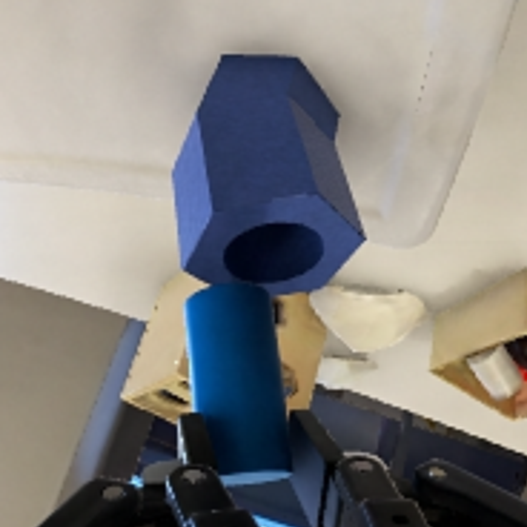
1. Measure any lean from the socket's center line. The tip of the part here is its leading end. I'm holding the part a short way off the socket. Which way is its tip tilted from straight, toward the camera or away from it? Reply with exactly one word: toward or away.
toward
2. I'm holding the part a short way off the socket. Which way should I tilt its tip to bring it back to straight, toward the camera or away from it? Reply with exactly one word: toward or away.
away
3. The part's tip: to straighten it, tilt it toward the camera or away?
Away, by 6°.
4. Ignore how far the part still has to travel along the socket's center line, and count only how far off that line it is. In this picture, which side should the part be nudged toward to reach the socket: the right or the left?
It should be nudged toward the right.
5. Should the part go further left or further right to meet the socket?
right
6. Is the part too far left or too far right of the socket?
left
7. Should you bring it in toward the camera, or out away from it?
In toward the camera
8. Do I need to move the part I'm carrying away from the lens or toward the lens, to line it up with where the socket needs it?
I need to move it toward the lens.
